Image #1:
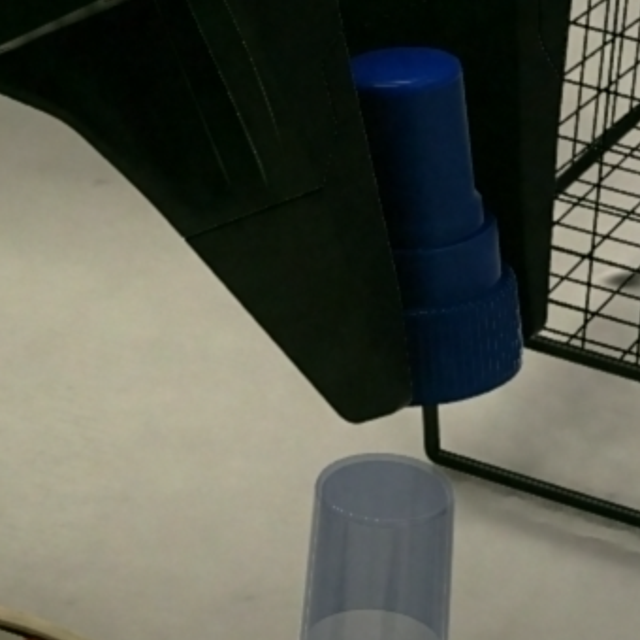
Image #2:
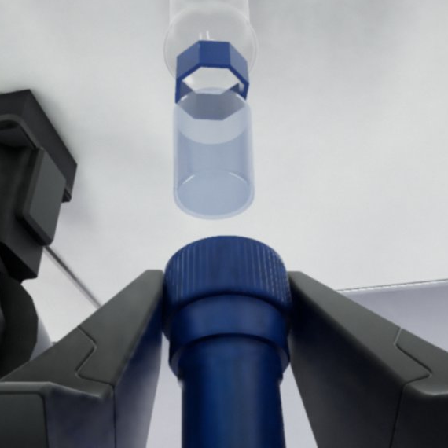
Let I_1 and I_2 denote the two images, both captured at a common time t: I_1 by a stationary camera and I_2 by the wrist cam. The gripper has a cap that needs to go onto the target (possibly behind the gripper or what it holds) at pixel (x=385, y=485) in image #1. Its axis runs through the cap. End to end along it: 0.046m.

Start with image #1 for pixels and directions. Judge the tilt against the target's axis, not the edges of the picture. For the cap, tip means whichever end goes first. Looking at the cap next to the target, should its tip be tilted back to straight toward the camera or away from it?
Its tip should be tilted back away from the camera.

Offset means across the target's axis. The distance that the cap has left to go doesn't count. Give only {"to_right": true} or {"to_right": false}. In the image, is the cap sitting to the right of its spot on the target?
{"to_right": true}

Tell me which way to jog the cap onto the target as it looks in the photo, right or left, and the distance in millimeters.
Left, 4.5 millimeters

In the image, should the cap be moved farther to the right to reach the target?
No

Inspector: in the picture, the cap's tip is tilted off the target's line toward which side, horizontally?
Right
